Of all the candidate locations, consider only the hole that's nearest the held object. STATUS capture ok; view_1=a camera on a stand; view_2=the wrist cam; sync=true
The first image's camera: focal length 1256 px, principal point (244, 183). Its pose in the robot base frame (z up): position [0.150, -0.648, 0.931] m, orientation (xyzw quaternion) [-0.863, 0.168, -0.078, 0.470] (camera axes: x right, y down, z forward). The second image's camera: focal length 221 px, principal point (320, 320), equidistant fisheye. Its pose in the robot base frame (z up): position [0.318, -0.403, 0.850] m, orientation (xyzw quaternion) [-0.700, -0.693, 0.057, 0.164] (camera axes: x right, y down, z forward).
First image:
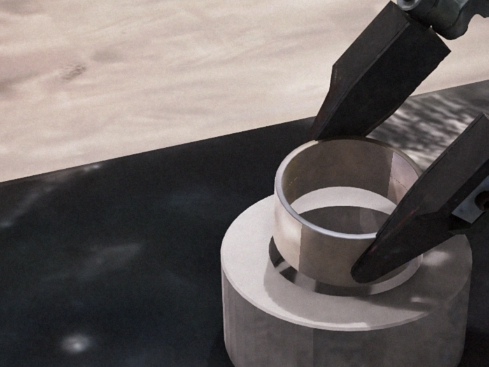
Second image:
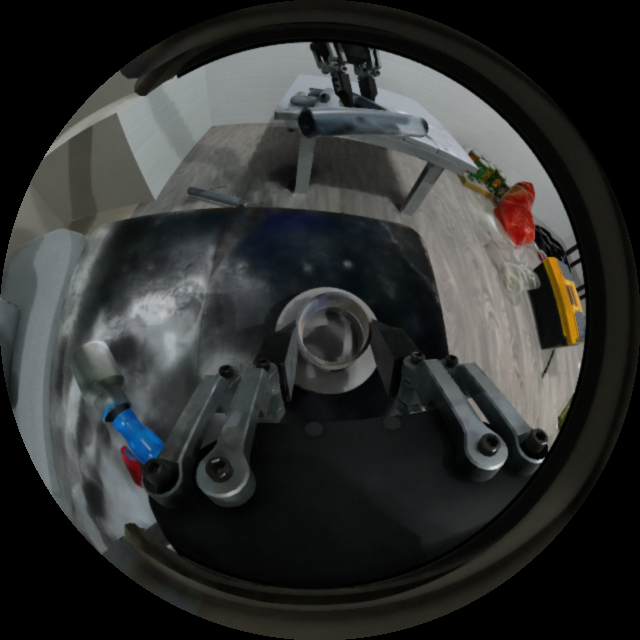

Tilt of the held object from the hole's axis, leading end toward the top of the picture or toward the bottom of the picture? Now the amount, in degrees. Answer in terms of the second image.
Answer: down, 0.8 deg
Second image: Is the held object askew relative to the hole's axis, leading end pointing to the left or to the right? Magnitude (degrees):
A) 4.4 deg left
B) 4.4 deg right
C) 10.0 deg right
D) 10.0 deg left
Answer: C
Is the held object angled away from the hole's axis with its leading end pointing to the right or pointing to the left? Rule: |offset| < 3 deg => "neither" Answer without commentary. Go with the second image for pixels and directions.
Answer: right
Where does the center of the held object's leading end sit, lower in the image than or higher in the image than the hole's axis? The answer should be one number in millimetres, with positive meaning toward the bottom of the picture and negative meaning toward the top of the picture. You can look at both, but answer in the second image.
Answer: 0.2
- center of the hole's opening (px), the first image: (345, 248)
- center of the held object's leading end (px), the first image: (346, 232)
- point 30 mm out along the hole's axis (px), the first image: (347, 163)
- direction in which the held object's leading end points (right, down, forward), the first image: [-0.02, 0.73, 0.68]
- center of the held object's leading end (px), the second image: (333, 335)
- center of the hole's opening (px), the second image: (330, 337)
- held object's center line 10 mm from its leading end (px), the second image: (333, 331)
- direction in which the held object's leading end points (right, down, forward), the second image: [0.03, 0.33, 0.95]
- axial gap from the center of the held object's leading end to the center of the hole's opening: 5.7 mm
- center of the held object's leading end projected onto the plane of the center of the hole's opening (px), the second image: (331, 337)
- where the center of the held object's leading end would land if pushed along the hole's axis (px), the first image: (345, 248)
